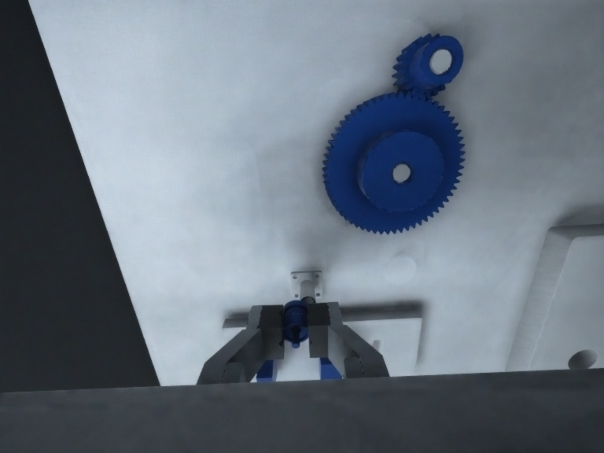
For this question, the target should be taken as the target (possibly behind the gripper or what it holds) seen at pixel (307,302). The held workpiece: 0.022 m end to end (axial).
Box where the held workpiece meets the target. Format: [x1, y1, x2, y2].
[250, 290, 350, 390]
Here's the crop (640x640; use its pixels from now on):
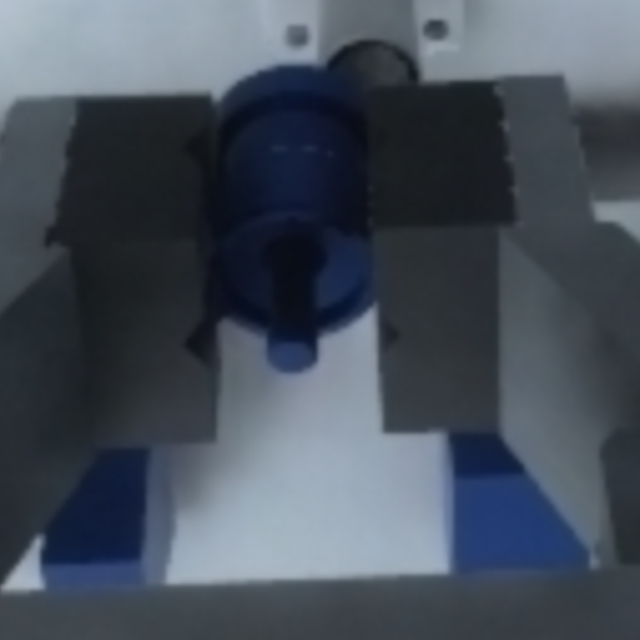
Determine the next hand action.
Move the held workpiece 5.9 mm right and 1.3 mm toward the camera. Then slide it straight on.
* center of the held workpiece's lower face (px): (296, 132)
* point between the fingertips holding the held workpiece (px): (295, 146)
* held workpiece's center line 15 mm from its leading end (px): (293, 280)
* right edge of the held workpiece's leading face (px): (384, 130)
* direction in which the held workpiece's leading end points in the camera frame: [-0.01, -0.39, 0.92]
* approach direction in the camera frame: [-0.02, -0.36, 0.93]
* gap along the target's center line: 4.5 mm
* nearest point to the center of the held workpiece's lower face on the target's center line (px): (371, 116)
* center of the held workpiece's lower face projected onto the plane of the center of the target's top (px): (296, 95)
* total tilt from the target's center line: 2°
